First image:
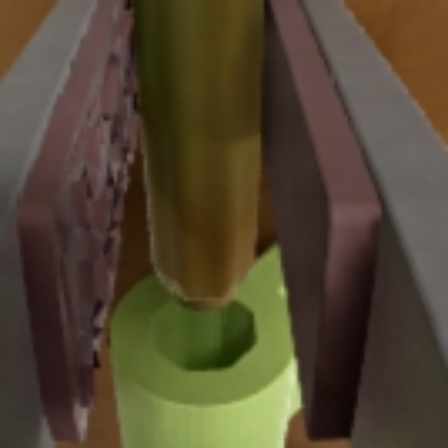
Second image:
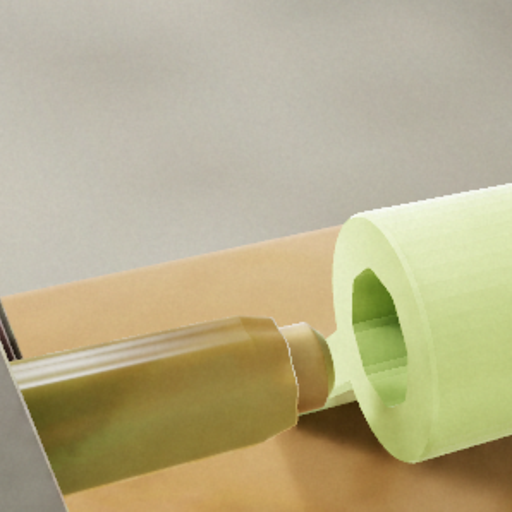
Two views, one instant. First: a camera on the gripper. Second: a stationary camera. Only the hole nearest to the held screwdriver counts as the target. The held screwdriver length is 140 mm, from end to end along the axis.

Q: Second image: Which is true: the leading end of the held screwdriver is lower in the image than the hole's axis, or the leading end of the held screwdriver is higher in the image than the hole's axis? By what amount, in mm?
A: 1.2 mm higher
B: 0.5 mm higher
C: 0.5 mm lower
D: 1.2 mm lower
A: D

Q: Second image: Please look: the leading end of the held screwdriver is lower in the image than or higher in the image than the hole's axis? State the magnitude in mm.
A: lower, 1.2 mm

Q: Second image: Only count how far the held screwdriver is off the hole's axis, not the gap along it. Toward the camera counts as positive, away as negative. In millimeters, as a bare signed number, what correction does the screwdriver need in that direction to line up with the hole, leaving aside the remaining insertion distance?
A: 1.1

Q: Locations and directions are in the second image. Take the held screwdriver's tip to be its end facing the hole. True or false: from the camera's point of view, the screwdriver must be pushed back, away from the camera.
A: False

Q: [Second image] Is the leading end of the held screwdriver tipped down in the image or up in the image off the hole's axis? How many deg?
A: down, 1°
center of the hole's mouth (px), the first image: (203, 329)
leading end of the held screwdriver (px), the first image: (203, 292)
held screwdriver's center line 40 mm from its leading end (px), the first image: (199, 69)
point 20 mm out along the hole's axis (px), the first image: (203, 237)
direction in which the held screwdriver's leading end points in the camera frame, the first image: [0.04, 0.82, 0.57]
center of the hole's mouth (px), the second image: (378, 338)
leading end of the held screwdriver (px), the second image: (323, 362)
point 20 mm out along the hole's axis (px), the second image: (212, 378)
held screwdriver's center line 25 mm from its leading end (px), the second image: (105, 414)
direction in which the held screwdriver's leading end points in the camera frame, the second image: [0.89, -0.14, 0.43]
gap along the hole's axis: 6.8 mm
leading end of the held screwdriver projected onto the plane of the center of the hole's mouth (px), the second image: (377, 348)
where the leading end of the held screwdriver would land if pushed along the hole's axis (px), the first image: (203, 321)

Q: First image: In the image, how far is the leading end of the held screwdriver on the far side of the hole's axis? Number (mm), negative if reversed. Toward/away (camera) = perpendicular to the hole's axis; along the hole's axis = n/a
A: 1.6

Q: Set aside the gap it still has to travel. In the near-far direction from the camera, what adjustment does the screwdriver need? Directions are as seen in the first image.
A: Move it nearer the camera.

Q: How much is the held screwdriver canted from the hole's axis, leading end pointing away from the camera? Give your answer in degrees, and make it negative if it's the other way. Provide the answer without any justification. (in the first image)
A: 1
